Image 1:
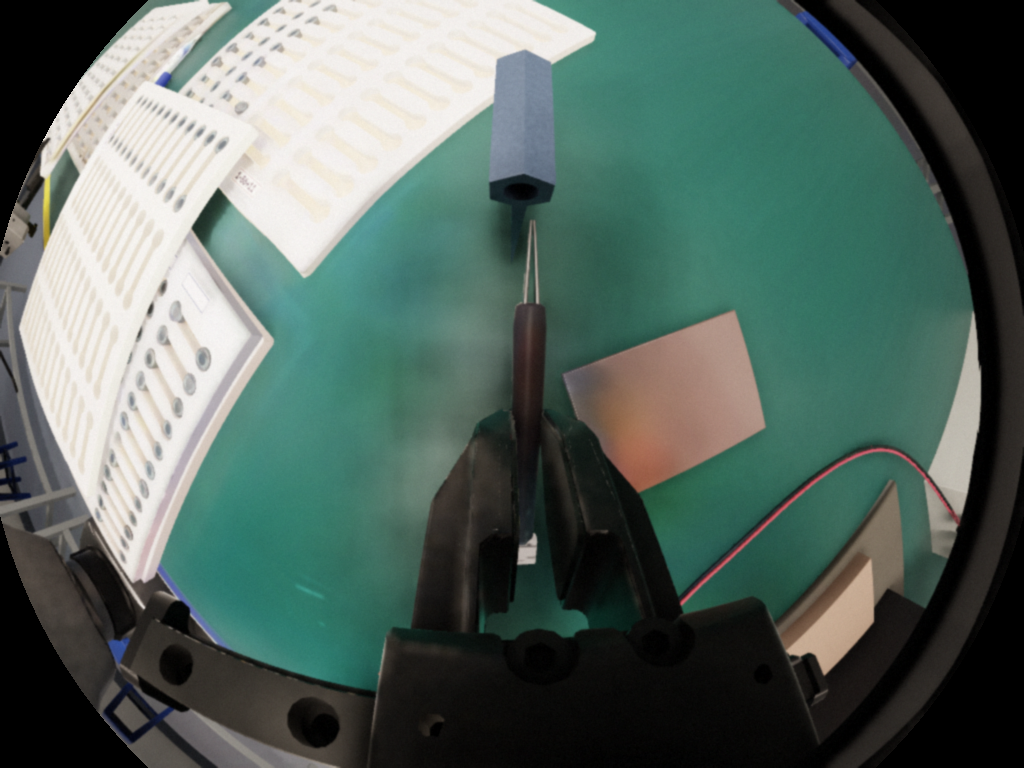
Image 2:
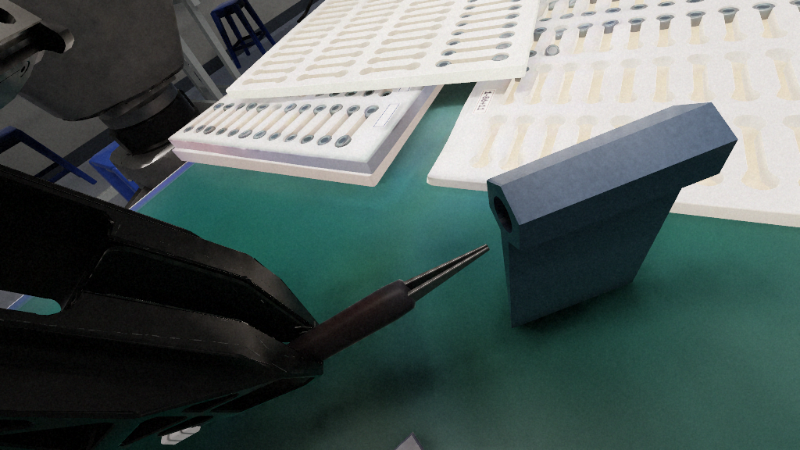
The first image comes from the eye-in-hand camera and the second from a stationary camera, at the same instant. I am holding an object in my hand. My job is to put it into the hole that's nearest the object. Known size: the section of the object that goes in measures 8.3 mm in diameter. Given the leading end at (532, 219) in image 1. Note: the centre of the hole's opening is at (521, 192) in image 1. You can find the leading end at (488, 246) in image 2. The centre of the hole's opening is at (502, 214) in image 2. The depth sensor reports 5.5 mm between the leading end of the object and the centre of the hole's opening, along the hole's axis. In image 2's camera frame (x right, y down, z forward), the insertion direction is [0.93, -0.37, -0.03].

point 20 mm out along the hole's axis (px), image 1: (520, 265)
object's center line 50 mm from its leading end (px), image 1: (527, 405)
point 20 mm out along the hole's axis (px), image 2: (422, 246)
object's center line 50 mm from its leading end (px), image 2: (321, 342)
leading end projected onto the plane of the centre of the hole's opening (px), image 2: (510, 238)
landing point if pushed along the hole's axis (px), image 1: (532, 201)

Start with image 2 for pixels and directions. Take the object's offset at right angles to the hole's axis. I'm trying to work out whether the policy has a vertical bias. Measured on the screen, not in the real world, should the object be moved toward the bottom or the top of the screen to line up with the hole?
Top

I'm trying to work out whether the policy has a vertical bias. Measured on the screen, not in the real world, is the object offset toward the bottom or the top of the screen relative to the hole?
Bottom

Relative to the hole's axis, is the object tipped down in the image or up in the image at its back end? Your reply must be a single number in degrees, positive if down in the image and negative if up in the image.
+9

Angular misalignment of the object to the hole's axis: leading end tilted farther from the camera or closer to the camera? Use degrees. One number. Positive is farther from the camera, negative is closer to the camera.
-11

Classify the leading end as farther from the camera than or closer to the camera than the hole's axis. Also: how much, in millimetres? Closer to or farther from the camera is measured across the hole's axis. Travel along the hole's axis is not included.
farther, 2 mm

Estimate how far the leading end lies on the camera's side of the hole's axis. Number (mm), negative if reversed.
-2

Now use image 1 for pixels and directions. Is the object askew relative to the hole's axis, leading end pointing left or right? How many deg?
right, 1 degree

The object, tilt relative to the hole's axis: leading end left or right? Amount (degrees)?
right, 1 degree
